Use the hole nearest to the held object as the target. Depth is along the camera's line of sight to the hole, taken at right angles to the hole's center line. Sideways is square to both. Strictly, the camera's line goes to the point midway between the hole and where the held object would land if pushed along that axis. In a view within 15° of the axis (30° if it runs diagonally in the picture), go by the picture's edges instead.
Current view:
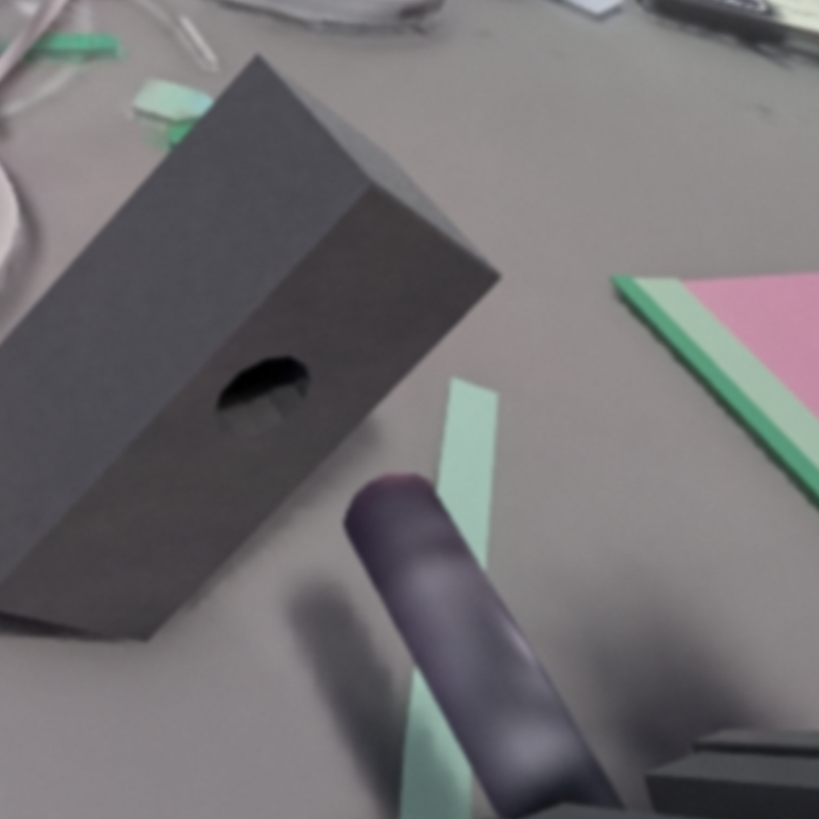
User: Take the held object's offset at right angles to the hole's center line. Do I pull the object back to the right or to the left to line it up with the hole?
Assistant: left
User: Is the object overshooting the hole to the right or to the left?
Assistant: right
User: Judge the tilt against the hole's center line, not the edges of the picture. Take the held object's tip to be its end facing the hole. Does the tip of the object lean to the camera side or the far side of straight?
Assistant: It leans to the camera side, by 4.5°.
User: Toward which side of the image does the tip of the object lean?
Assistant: Right
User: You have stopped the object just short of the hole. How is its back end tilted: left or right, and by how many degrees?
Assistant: Left, 4.6°
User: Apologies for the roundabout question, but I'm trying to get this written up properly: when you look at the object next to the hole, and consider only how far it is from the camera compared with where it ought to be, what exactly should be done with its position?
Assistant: Move it closer to the camera
